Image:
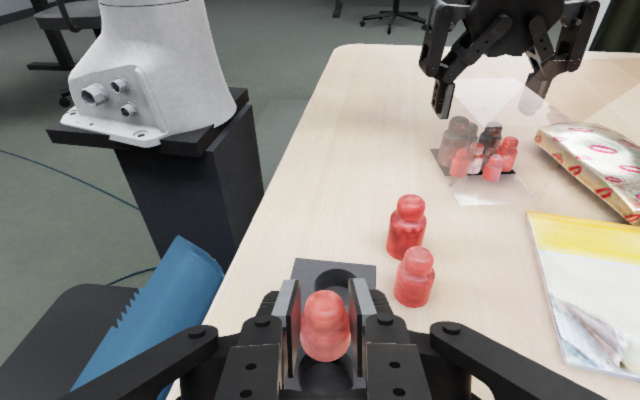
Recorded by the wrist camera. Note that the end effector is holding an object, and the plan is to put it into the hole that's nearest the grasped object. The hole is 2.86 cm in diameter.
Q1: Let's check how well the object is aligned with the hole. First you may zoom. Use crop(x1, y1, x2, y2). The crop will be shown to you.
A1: crop(220, 220, 390, 390)
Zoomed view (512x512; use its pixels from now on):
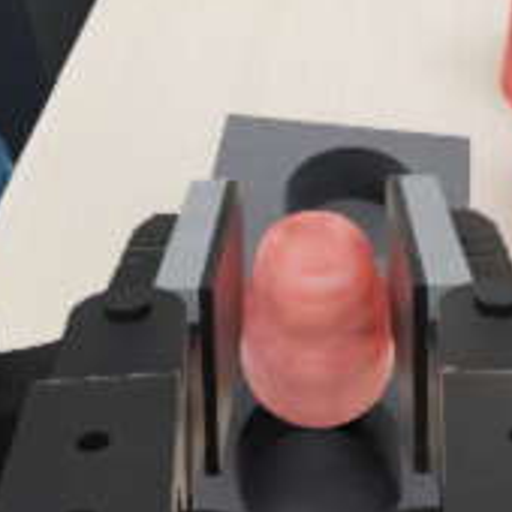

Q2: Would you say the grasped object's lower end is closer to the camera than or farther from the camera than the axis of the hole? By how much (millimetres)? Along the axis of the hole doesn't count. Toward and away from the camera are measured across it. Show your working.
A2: Bottom at (317, 352), hole at (320, 459)
Gap along the axis ≈ 27.4 mm
Pushed straight in, it lands at (318, 441)
Its miss has a component of 18.0 px farther from the camera
Scale that way ≈ 5.97 px/mm
Offset = 18.0 / 5.97 = 3.0 mm
Answer: 3.0 mm farther

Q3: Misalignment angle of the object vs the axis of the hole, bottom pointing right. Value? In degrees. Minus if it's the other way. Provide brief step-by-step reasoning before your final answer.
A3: Bottom at (317, 352)
20 mm back along its center line: (315, 286)
If it were straight, that would be at (317, 274)
The difference has a component of 1.7 px left
At about 7.17 px/mm, that's 1.7 / 7.17 = 0.2 mm
Its rear end leans asin(0.2 / 20) = 1° that way, so its bottom points right
Answer: 1

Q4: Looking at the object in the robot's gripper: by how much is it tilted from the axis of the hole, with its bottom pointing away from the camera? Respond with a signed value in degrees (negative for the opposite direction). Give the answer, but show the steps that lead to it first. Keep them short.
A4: Bottom at (317, 352)
20 mm back along its center line: (315, 286)
If it were straight, that would be at (317, 274)
The difference has a component of 11.4 px closer to the camera
At about 6.24 px/mm, that's 11.4 / 6.24 = 1.8 mm
Its rear end leans asin(1.8 / 20) = 5° that way, so its bottom points farther from the camera
Answer: 5
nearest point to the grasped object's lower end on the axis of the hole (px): (319, 370)
